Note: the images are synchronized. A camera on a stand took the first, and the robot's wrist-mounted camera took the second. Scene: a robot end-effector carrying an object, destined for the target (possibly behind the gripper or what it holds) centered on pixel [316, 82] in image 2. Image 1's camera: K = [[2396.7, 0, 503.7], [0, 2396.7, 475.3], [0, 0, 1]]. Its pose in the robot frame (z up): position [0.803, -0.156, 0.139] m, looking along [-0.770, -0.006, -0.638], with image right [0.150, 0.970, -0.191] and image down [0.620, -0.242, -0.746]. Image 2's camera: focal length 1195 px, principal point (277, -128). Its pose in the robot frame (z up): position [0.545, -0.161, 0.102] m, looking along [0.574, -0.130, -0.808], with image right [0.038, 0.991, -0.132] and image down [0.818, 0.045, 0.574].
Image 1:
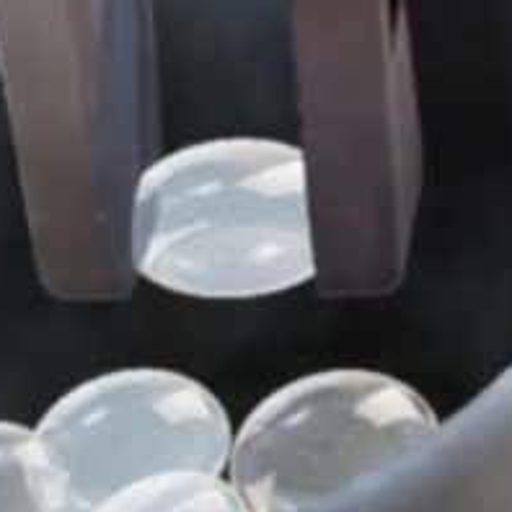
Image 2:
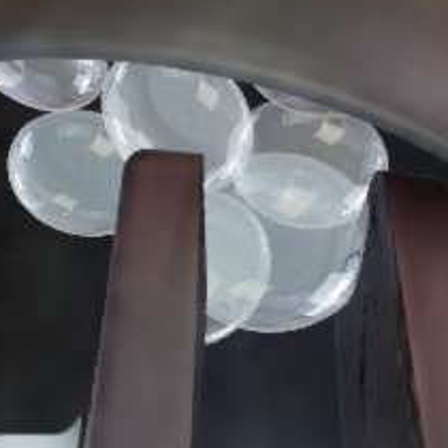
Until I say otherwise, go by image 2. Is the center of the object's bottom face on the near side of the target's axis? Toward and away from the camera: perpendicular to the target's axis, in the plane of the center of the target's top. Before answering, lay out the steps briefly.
Image 2: leading end at (270, 215), target at (316, 82)
Image 1: leading end at (240, 257), target at (319, 406)
Let g be the gap along the axis, d the offset away from image 2's camera, and s the offset to the right in image 2
s ≈ -2.4 mm
In image 2 it looks 12.9 mm out along the axis: 0.71 g + 0.7 d + 0.01 s = 12.9
In image 1 it looks 13.7 mm out along the axis: 0.8 g - 0.58 d - 0.14 s = 13.7
Solving: g = 17.3 mm, d = 0.9 mm
=> no

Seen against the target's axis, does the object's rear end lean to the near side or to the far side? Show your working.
Leading end at (270, 215)
10 mm back along its center line: (274, 298)
If it were straight, that would be at (255, 307)
The difference has a component of 9.6 px to the near side
At about 6.87 px/mm, that's 9.6 / 6.87 = 1.4 mm
Its rear end leans asin(1.4 / 10) = 8° that way, so its leading end points to the far side
=> near side

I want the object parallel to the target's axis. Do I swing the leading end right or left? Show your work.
Leading end at (270, 215)
10 mm back along its center line: (274, 298)
If it were straight, that would be at (255, 307)
The difference has a component of 18.0 px right
At about 11.48 px/mm, that's 18.0 / 11.48 = 1.6 mm
Its rear end leans asin(1.6 / 10) = 9° that way, so its leading end points left
=> right
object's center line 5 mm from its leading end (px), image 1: (234, 202)
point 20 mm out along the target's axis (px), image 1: (261, 220)
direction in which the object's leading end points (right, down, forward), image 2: [-0.04, -0.47, 0.88]
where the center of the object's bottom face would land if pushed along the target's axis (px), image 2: (293, 83)
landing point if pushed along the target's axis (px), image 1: (292, 416)

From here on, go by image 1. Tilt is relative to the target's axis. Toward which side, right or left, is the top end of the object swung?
right

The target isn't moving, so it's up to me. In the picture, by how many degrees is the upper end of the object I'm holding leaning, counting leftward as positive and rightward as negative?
-11°
